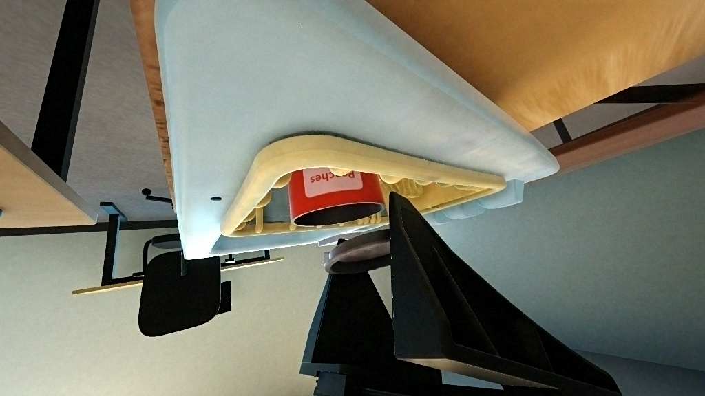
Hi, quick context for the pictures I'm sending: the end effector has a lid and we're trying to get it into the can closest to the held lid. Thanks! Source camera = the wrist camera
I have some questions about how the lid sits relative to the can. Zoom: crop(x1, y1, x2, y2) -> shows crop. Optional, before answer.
crop(250, 110, 480, 340)
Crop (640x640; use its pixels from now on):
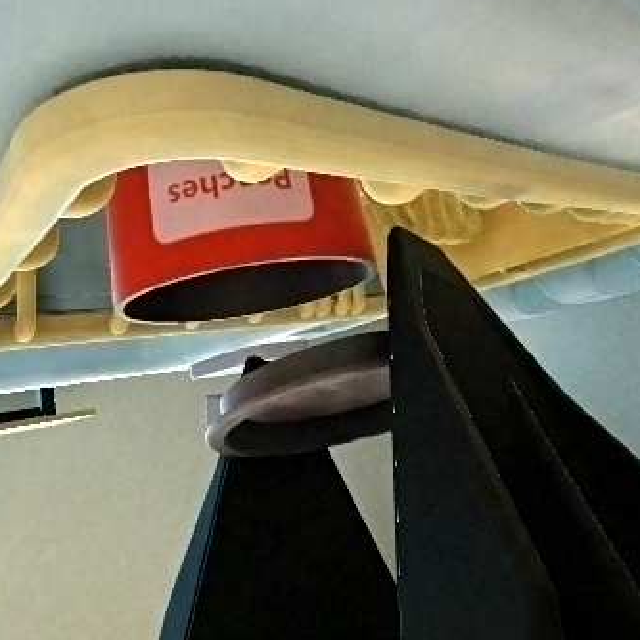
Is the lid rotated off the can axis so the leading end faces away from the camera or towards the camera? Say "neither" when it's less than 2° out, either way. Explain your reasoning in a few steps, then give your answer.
If it were straight, the lid would be seen about 89° from end-on
It's seen about 75° from end-on
Its back end leans 89 - 75 = 14° towards the camera, so its leading end points away from the camera
Answer: Away
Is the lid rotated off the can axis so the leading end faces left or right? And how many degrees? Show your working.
Leading end at [342, 379]
10 mm back along its center line: [354, 422]
If it were straight, that would be at [351, 423]
The difference has a component of 2.0 px right
At about 4.39 px/mm, that's 2.0 / 4.39 = 0.5 mm
Its back end leans asin(0.5 / 10) = 3° that way, so its leading end points left
Answer: 3° left
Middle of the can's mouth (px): [249, 293]
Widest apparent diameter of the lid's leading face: 250 px
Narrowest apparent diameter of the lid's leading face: 69 px
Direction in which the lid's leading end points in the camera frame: [-0.21, -0.85, 0.49]
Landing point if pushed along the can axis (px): [323, 282]
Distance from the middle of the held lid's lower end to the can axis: 18.2 mm
